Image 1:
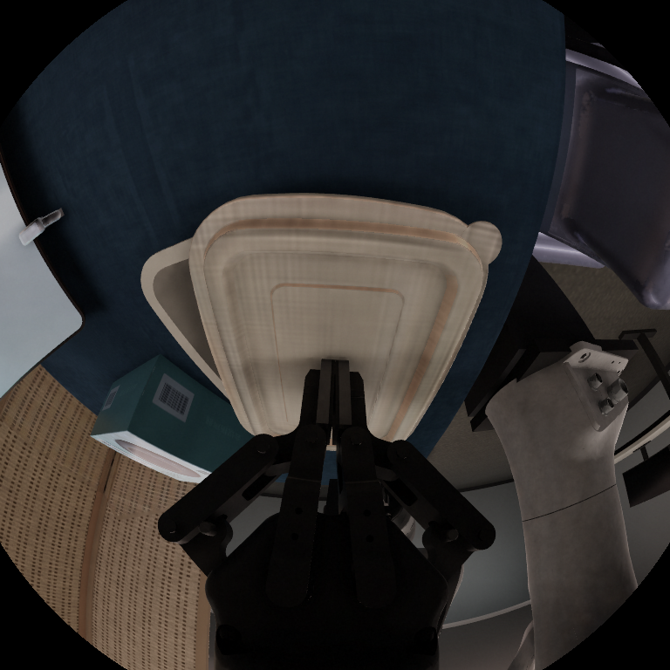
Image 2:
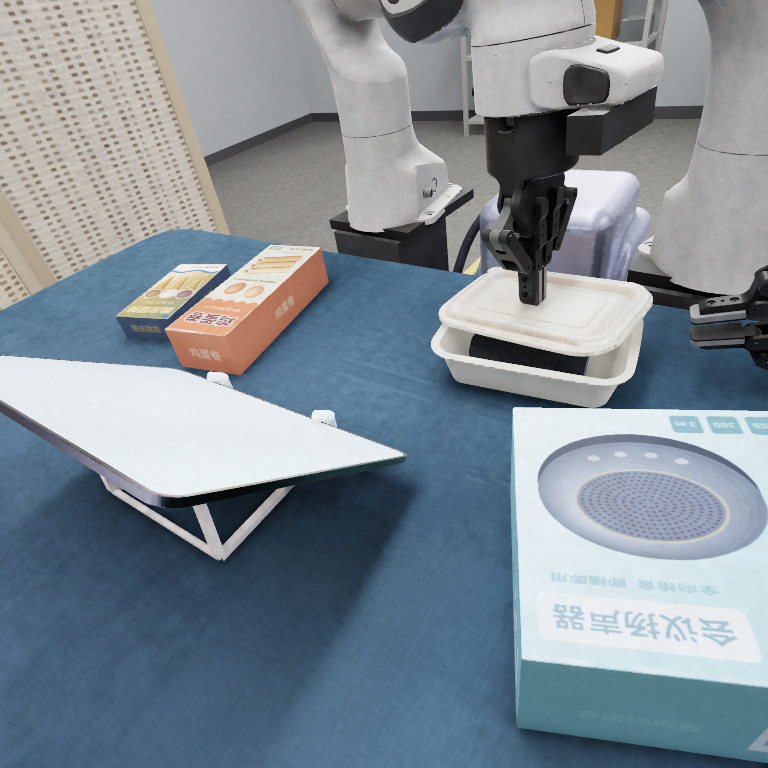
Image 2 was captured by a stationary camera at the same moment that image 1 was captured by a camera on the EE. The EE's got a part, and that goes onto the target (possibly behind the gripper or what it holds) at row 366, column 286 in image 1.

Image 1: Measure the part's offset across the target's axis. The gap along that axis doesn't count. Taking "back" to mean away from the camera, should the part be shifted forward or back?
back

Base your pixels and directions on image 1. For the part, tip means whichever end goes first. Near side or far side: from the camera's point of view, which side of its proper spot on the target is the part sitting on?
Near side

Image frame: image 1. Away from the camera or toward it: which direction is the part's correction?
Away from the camera.

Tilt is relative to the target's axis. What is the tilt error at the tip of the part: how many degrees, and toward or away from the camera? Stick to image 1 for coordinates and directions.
5.5° away from the camera

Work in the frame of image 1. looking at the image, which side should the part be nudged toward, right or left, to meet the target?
left

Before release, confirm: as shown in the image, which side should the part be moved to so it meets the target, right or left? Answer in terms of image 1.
Left

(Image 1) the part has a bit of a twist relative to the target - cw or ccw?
cw

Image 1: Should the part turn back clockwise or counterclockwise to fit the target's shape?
counterclockwise
